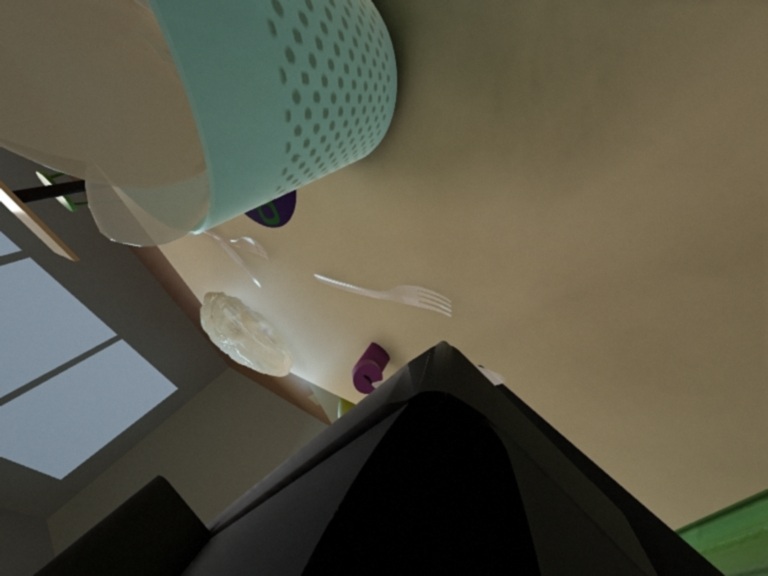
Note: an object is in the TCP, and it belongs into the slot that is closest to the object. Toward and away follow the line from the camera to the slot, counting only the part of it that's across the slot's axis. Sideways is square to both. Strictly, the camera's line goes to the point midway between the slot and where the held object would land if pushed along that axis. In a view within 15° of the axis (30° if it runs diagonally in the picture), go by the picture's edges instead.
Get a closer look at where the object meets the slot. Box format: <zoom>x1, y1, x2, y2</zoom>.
<zoom>320, 340, 420, 440</zoom>
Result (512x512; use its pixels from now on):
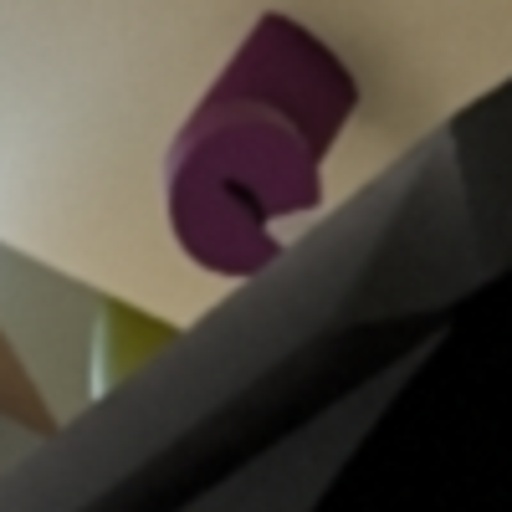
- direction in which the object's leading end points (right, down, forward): [-0.24, 0.42, 0.87]
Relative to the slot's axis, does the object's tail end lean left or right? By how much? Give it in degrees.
Can't tell exactly from this view: somewhere between 13.0 degrees left and 21.0 degrees right. I'd look again from closer, or from another side.
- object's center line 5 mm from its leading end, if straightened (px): (287,255)
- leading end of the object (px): (282,244)
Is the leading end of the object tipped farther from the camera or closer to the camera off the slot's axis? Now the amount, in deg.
Can't tell exactly from this view: probably between 1.0 degrees farther and 37.0 degrees farther. I'd look again from closer, or from another side.
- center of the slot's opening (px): (246,199)
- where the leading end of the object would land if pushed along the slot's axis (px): (262,198)
